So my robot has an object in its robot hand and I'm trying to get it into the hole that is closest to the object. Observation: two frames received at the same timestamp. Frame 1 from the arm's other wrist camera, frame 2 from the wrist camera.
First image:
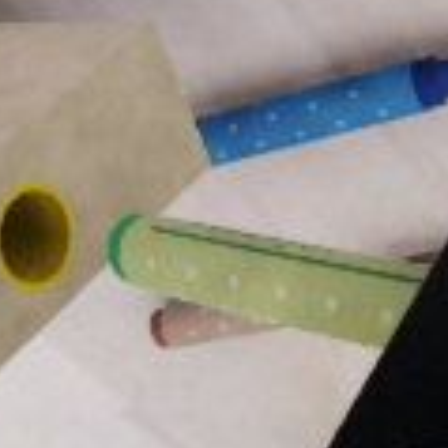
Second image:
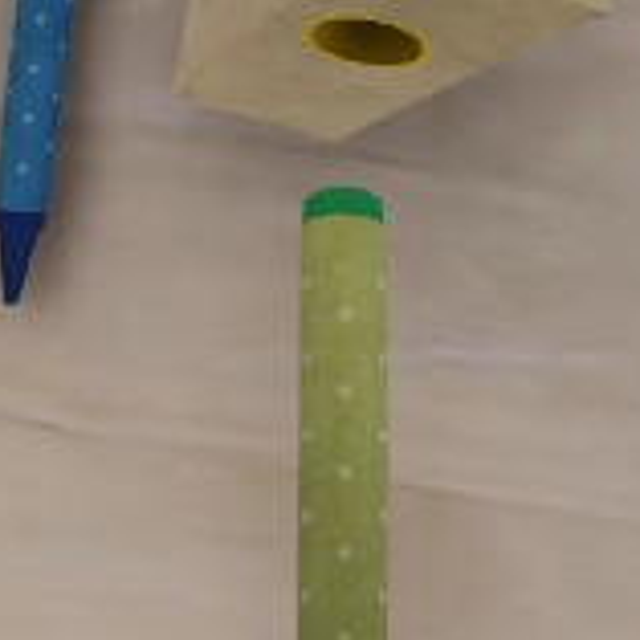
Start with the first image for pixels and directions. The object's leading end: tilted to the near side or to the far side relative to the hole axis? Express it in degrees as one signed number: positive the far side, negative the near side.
11
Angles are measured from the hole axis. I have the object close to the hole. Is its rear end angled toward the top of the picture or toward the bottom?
Bottom
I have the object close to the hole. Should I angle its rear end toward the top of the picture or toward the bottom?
Top
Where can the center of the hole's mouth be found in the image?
(35, 236)
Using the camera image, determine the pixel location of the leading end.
(135, 248)
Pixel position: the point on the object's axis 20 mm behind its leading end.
(248, 274)
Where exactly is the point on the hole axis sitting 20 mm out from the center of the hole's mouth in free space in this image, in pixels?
(158, 252)
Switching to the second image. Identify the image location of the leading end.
(342, 201)
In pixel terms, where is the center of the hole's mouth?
(366, 42)
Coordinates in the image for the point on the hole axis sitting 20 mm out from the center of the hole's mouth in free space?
(336, 236)
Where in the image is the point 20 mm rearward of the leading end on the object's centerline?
(343, 408)
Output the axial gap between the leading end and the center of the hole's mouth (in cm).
1.65
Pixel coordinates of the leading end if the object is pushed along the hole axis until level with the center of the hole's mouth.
(367, 43)
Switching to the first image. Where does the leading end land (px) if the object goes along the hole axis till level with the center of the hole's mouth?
(35, 235)
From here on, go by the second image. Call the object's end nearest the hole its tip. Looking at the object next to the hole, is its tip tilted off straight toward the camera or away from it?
Its tip is tilted off away from the camera.
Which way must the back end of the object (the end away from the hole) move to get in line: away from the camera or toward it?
Away from the camera
